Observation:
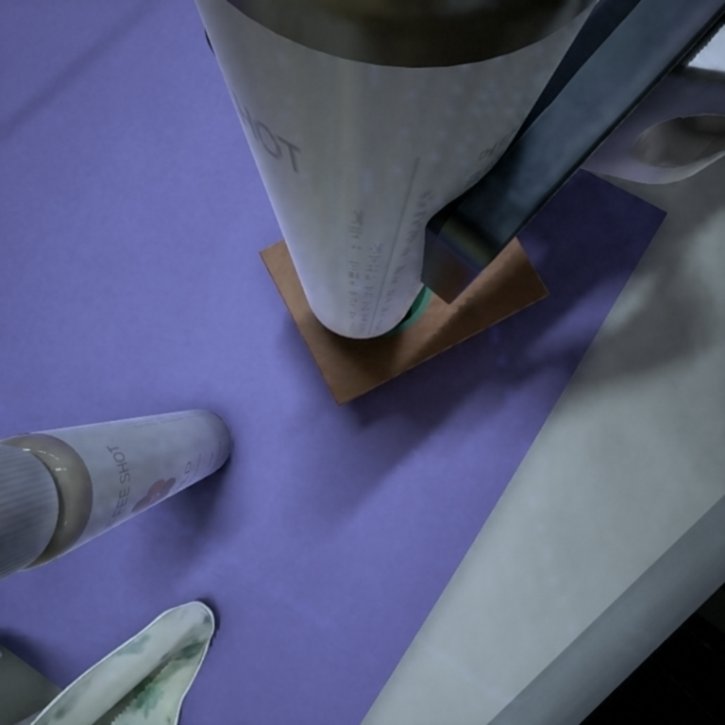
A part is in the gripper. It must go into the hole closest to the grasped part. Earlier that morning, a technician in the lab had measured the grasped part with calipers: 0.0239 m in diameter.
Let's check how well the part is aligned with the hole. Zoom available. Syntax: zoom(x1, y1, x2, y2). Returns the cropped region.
zoom(110, 0, 540, 430)
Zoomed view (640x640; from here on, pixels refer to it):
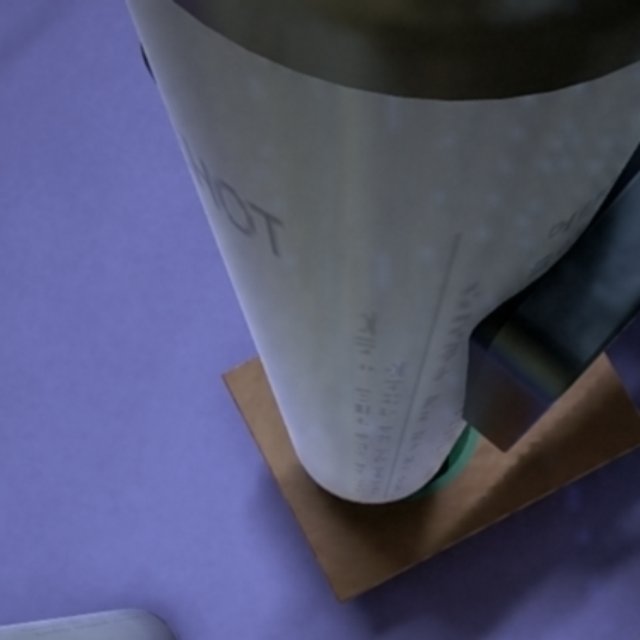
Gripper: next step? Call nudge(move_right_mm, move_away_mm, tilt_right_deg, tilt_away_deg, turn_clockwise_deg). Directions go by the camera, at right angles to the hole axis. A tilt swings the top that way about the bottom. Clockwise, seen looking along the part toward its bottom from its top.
nudge(3.9, 4.9, -5, -4, 0)
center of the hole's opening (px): (394, 416)
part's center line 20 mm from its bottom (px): (377, 369)
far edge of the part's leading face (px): (367, 362)
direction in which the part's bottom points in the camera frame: [-0.04, 0.14, 0.99]
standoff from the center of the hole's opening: 8 mm
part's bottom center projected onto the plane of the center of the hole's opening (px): (373, 445)
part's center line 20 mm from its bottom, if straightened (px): (363, 382)
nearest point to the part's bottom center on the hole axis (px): (394, 400)
